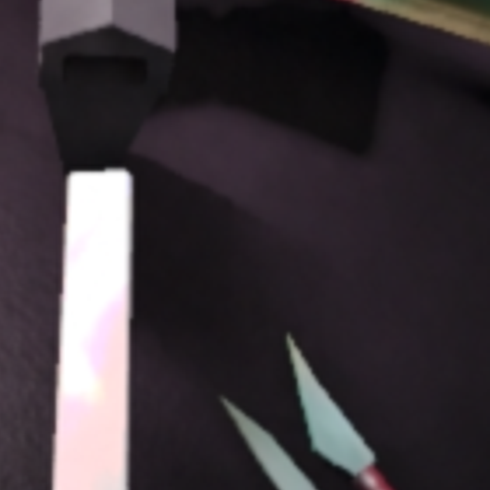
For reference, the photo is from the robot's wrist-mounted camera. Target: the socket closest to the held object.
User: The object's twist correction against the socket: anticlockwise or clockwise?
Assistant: The twist correction is clockwise.
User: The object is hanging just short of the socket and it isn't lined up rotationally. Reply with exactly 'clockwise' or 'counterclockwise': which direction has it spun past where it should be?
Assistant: counterclockwise
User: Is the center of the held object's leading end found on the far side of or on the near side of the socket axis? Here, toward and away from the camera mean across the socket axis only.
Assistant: far side
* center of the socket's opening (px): (104, 70)
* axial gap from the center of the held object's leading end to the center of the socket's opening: 21 mm
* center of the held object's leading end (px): (100, 177)
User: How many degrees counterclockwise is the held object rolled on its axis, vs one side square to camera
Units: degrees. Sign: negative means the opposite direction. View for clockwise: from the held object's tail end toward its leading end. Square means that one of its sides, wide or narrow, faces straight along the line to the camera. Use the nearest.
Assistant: 5
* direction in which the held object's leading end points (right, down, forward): [0.06, -0.82, 0.57]
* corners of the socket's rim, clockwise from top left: (63, 53), (150, 58), (144, 86), (60, 81)
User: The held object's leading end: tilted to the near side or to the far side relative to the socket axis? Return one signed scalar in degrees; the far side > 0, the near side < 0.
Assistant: 9
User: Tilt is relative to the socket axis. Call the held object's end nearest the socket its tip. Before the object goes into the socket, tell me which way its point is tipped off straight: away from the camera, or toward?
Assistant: Away
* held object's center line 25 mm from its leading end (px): (96, 285)
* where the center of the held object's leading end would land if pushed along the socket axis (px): (102, 84)
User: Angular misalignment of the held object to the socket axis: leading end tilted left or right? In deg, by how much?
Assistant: 0°
